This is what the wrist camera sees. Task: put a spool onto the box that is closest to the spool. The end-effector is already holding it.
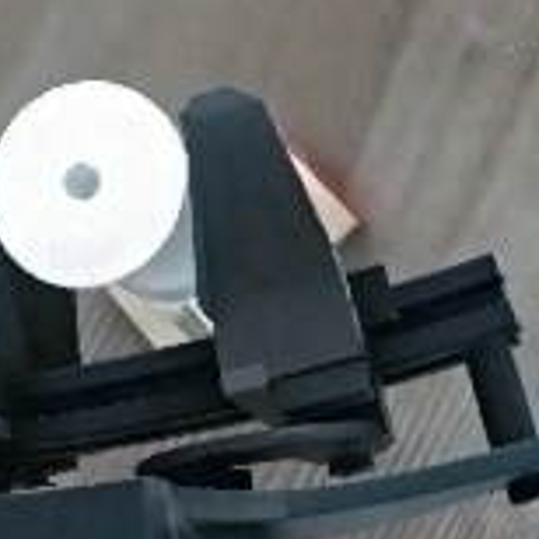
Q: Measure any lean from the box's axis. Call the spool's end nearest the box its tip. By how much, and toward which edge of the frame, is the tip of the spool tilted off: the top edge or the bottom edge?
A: 6.5° toward the bottom edge

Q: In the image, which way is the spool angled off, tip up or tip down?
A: Tip down

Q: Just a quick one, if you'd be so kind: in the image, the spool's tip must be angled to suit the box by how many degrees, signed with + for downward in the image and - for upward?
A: -6.5°

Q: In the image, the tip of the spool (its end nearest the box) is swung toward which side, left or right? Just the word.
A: left

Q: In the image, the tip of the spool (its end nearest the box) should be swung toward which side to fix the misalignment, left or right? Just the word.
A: right

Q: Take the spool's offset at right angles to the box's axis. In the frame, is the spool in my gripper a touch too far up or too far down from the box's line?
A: up

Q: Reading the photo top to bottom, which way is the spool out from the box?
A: Toward the top

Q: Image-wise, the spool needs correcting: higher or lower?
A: Lower

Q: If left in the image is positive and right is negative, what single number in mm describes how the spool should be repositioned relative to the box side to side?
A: +12.2 mm

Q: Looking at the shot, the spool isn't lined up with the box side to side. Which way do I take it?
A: Left
